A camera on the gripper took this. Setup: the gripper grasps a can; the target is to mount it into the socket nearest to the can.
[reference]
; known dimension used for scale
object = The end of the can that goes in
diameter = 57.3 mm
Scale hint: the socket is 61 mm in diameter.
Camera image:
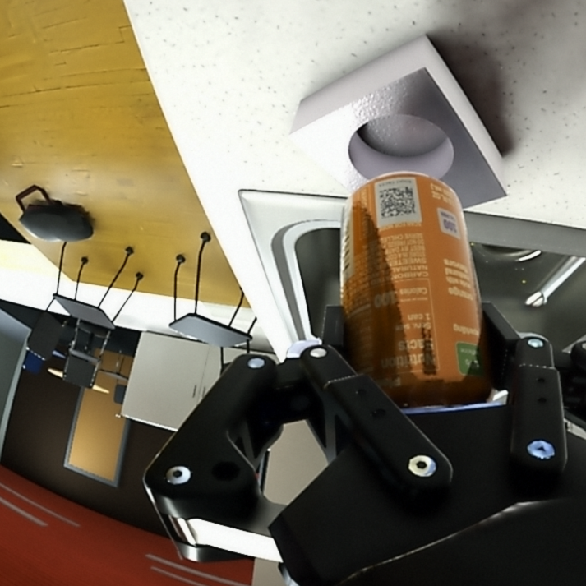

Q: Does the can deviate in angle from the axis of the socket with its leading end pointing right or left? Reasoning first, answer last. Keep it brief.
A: Leading end at (400, 204)
50 mm back along its center line: (409, 296)
If it were straight, that would be at (393, 298)
The difference has a component of 16.1 px right
At about 2.39 px/mm, that's 16.1 / 2.39 = 6.7 mm
Its rear end leans asin(6.7 / 50) = 8° that way, so its leading end points left
Final answer: Left

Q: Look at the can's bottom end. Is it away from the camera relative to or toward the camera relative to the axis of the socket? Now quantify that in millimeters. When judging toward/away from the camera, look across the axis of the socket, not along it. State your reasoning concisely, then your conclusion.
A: Leading end at (400, 204), socket at (400, 155)
Gap along the axis ≈ 45.3 mm
Pushed straight in, it lands at (403, 139)
Its miss has a component of 15.3 px toward the camera
Scale that way ≈ 1.26 px/mm
Offset = 15.3 / 1.26 = 12.1 mm
Final answer: Toward, 12.1 mm

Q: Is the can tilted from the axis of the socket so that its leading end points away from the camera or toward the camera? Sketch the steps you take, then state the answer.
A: If it were straight, the can would be seen about 52° from end-on
It's seen about 50° from end-on
Its rear end leans 52 - 50 = 2° toward the camera, so its leading end points away from the camera
Final answer: Away
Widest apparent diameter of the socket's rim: 106 px
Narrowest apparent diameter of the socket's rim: 74 px
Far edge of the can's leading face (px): (398, 232)
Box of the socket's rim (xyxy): [347, 114, 453, 188]
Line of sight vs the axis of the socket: 45°
